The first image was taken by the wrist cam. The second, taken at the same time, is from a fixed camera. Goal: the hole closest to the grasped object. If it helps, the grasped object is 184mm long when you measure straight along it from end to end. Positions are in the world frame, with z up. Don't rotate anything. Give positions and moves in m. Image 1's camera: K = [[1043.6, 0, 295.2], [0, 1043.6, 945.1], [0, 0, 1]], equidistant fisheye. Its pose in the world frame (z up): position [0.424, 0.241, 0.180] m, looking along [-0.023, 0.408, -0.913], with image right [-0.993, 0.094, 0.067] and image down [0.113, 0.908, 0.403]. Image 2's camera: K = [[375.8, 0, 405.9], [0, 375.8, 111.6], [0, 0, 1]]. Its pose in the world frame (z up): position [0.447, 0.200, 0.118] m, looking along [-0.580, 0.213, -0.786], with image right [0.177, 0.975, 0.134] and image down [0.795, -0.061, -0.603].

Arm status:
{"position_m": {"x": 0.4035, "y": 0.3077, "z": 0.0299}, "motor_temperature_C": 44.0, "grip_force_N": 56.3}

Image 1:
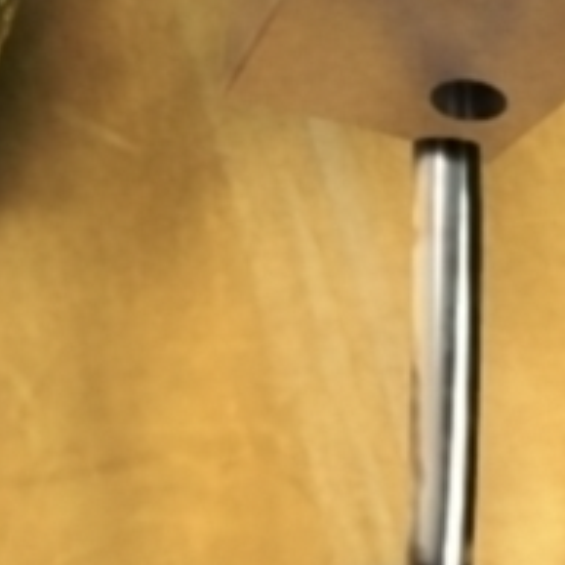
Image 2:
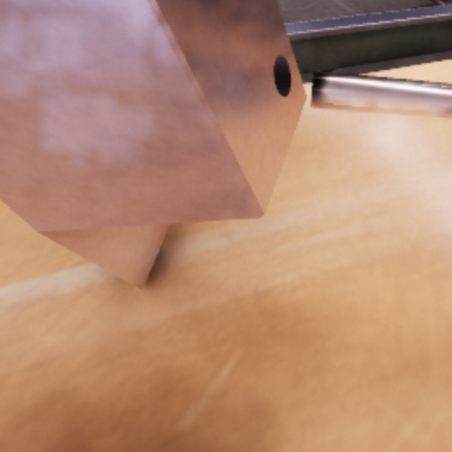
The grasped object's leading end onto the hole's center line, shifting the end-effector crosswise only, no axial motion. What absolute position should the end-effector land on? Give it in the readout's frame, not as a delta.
{"x": 0.4013, "y": 0.3075, "z": 0.0323}
